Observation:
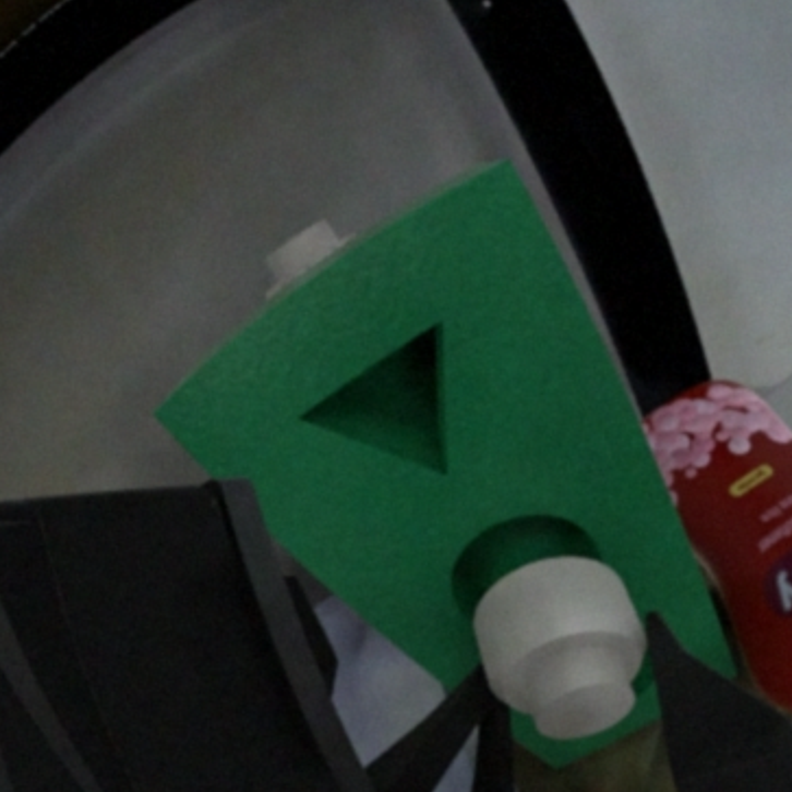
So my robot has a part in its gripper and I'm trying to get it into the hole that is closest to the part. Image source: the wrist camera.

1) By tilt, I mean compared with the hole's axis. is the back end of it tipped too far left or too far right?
left
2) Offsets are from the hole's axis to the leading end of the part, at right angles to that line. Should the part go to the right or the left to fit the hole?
It should go to the left.
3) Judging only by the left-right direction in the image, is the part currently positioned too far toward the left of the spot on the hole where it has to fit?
No
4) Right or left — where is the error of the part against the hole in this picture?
Right
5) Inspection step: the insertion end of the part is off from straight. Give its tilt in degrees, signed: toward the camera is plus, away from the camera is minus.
4°
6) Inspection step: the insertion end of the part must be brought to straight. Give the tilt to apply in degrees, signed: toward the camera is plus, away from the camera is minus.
-4°
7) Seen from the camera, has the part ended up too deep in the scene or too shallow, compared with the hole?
Too deep
